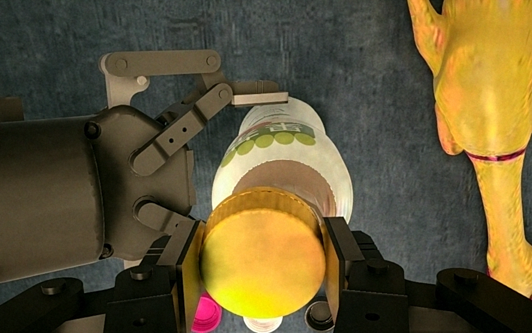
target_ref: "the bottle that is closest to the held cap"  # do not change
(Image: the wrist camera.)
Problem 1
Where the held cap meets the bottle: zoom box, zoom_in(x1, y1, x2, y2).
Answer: zoom_in(170, 93, 410, 333)
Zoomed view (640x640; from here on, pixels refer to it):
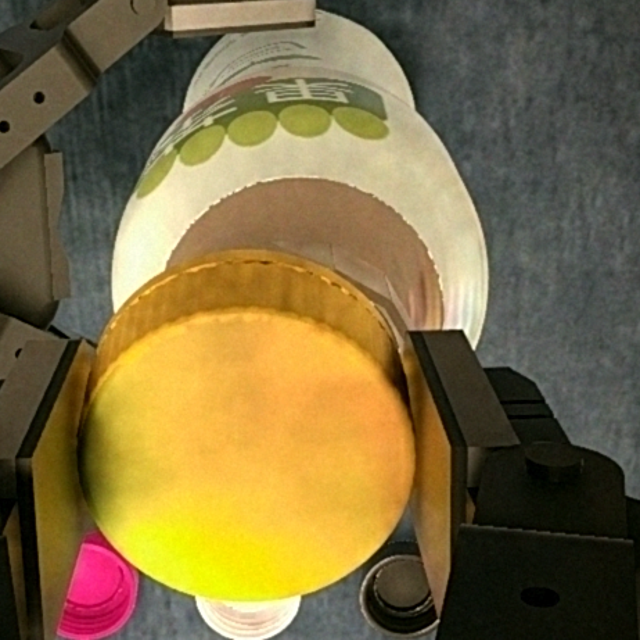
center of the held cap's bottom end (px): [248, 393]
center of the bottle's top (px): [300, 387]
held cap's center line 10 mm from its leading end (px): [246, 434]
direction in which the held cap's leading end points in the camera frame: [0.01, -0.35, 0.94]
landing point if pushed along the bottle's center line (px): [249, 365]

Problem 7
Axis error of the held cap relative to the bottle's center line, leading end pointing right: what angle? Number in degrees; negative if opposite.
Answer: 0

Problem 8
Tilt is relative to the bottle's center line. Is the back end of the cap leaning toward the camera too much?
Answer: No

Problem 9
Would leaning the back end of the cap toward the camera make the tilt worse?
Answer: No

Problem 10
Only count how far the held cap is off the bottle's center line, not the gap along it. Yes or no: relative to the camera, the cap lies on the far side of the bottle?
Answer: No

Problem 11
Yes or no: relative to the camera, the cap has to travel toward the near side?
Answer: No
